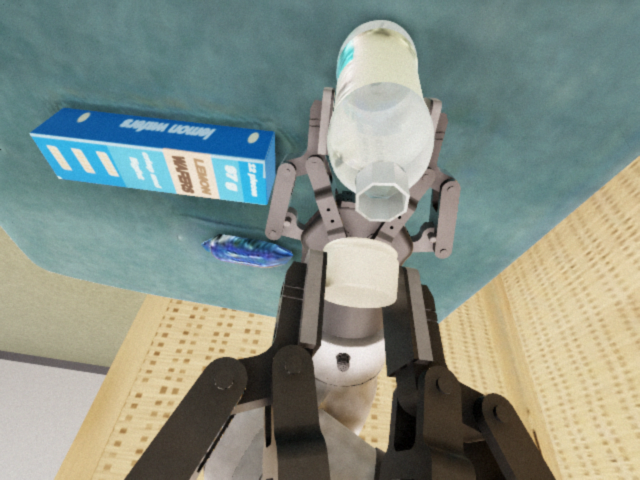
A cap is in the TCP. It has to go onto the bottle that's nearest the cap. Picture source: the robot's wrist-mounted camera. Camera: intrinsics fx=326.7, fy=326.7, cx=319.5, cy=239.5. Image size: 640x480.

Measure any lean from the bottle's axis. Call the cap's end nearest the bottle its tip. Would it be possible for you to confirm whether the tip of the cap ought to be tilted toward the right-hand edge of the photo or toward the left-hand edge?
It ought to be tilted toward the left-hand edge.
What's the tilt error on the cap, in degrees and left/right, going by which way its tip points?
4° right
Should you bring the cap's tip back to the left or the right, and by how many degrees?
The left, 4°
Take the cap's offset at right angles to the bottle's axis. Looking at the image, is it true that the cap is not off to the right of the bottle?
Yes
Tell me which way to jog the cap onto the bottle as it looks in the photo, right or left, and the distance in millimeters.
Right, 10 millimeters
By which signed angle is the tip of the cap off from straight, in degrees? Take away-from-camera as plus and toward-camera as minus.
-15°
